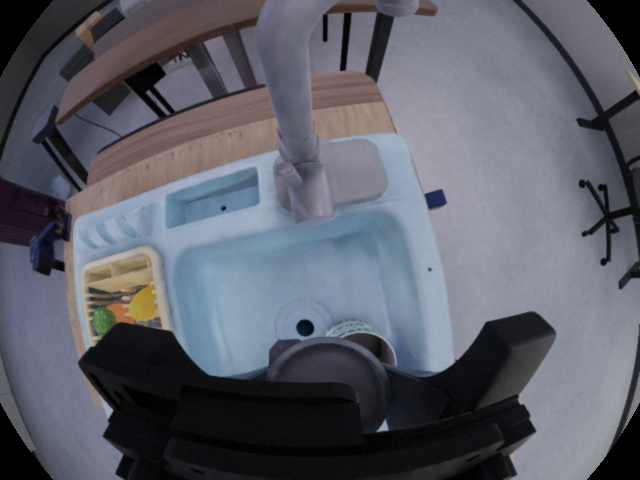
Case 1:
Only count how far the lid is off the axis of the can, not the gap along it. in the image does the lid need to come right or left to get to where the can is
right
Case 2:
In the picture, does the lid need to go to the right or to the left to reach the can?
It needs to go to the right.
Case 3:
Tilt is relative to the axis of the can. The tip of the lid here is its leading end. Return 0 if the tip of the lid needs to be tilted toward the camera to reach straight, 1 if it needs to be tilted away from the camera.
0
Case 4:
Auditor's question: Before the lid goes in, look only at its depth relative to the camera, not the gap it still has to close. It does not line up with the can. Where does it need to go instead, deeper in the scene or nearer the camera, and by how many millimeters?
Deeper in the scene, 16.2 mm
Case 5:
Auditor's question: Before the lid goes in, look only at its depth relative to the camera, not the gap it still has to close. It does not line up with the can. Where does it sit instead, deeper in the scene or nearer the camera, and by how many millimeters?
Nearer the camera, 16.2 mm
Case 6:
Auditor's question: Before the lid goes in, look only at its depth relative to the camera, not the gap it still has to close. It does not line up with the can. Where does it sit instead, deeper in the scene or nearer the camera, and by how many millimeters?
Nearer the camera, 16.2 mm
